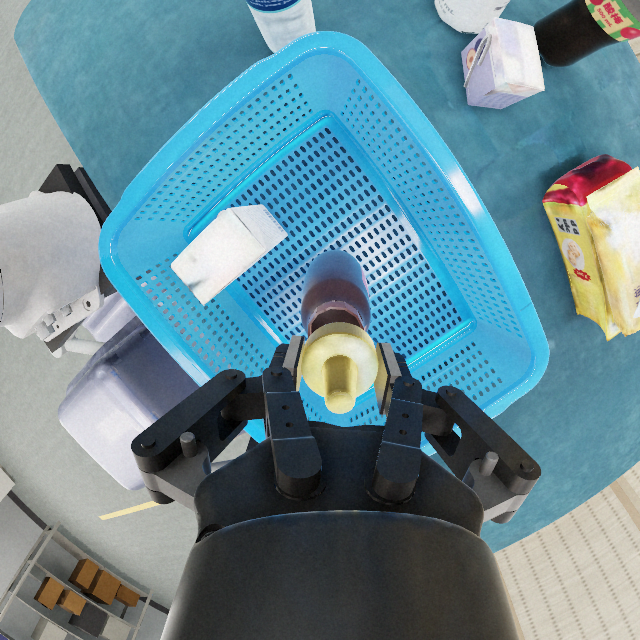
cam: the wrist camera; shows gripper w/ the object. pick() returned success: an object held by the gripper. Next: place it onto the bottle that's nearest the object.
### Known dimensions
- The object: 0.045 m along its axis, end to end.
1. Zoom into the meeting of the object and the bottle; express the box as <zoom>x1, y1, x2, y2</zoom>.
<zoom>280, 240, 460, 420</zoom>
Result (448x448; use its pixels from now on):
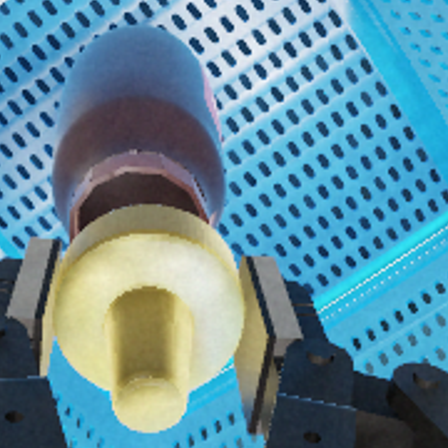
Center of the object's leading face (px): (148, 288)
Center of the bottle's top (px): (138, 233)
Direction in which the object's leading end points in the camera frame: [0.05, -0.36, 0.93]
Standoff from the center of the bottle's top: 19 mm
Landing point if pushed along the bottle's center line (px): (147, 252)
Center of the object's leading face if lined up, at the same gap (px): (138, 267)
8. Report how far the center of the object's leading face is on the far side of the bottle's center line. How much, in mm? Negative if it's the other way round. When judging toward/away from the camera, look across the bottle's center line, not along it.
5
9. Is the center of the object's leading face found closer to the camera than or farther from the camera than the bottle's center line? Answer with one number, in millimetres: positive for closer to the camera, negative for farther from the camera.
-5
